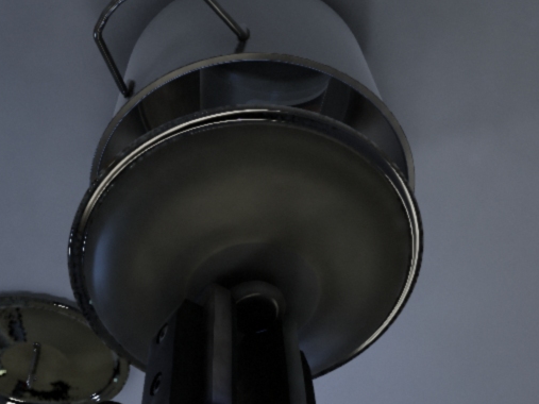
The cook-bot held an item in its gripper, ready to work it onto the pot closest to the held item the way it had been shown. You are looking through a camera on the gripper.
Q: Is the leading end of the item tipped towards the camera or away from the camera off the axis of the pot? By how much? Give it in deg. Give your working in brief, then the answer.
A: If it were straight, the item would be seen about 44° from end-on
It's seen about 38° from end-on
Its back end leans 44 - 38 = 6° towards the camera, so its leading end points away from the camera
Final answer: 6° away
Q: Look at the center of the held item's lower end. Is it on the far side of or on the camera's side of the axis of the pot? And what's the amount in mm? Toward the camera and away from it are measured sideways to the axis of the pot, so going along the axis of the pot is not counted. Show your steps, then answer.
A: Leading end at (248, 269), pot at (252, 205)
Gap along the axis ≈ 21.4 mm
Pushed straight on, it lands at (246, 220)
Its miss has a component of 15.0 px away from the camera
Scale that way ≈ 2.63 px/mm
Offset = 15.0 / 2.63 = 5.7 mm
Final answer: 5.7 mm to the far side
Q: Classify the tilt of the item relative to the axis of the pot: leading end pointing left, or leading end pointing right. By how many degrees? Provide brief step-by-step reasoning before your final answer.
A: Leading end at (248, 269)
10 mm back along its center line: (251, 293)
If it were straight, that would be at (249, 296)
The difference has a component of 2.3 px right
At about 3.86 px/mm, that's 2.3 / 3.86 = 0.6 mm
Its back end leans asin(0.6 / 10) = 3° that way, so its leading end points left
Final answer: 3° left
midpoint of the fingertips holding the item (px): (234, 318)
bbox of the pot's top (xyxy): [89, 52, 413, 313]
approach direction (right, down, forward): [-0.02, -0.63, 0.78]
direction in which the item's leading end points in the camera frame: [-0.07, -0.54, 0.84]
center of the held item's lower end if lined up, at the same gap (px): (255, 254)
